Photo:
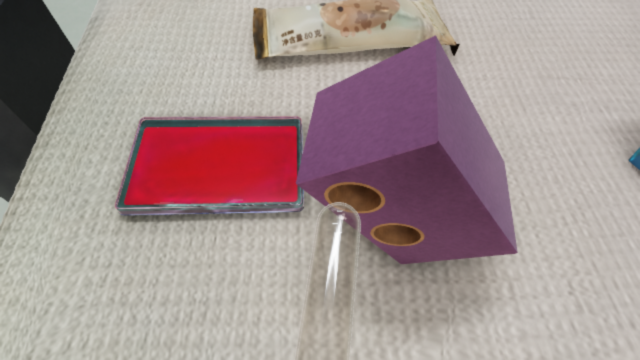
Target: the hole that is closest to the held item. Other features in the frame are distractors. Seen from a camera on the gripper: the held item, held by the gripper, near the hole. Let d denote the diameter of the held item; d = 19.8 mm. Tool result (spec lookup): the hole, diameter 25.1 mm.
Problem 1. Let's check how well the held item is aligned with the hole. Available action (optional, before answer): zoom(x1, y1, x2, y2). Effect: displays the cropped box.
zoom(200, 100, 460, 360)
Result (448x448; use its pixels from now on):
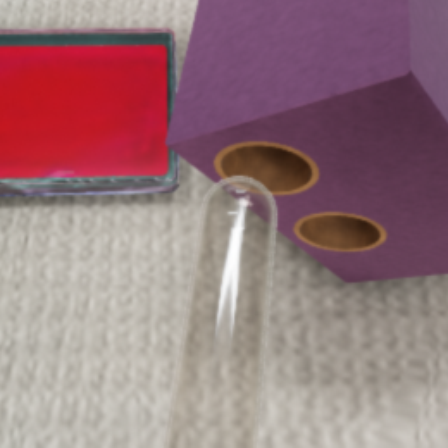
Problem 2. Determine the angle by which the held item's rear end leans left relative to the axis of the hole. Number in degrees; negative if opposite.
-1.1
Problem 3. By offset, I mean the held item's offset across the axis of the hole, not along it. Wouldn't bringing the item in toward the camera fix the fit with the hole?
No
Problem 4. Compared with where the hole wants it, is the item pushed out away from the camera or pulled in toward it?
Pulled in
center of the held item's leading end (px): x=242, y=181
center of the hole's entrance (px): x=265, y=170
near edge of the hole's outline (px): x=269, y=146
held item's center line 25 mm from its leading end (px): x=232, y=269
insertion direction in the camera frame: [0.16, -0.83, 0.53]
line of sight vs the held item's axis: 61.1 degrees
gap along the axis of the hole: 5.4 mm
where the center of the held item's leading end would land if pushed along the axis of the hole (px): x=245, y=164
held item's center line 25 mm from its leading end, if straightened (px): x=229, y=269
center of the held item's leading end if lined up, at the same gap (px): x=263, y=187
